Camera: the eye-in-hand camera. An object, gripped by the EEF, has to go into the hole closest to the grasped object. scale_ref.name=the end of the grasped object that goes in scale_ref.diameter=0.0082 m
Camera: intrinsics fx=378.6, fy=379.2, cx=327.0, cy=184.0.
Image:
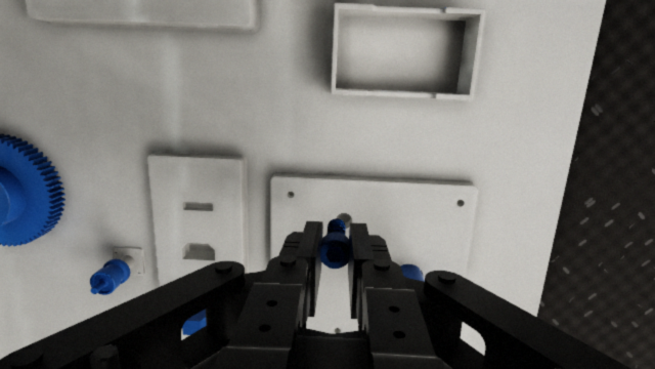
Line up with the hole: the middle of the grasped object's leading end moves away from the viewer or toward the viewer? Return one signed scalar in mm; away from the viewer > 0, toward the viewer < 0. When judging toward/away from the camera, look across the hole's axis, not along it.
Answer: 8

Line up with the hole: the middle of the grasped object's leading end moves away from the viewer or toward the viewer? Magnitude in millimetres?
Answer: Away, 8 mm

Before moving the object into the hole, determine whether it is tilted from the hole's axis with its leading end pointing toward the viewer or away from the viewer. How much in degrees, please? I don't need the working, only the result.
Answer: Toward, 1 degree

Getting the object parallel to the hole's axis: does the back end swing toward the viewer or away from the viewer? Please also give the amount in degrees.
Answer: Toward, 1 degree
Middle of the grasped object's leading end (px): (336, 226)
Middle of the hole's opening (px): (343, 221)
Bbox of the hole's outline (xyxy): [335, 213, 352, 228]
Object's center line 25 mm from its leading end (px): (335, 251)
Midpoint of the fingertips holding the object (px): (335, 250)
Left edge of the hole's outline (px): (335, 221)
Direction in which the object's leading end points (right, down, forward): [0.04, -0.29, 0.96]
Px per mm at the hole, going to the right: 1.8
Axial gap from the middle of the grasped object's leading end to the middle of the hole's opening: 27 mm
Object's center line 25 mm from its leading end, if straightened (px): (335, 249)
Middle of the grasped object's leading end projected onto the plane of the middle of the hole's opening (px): (336, 207)
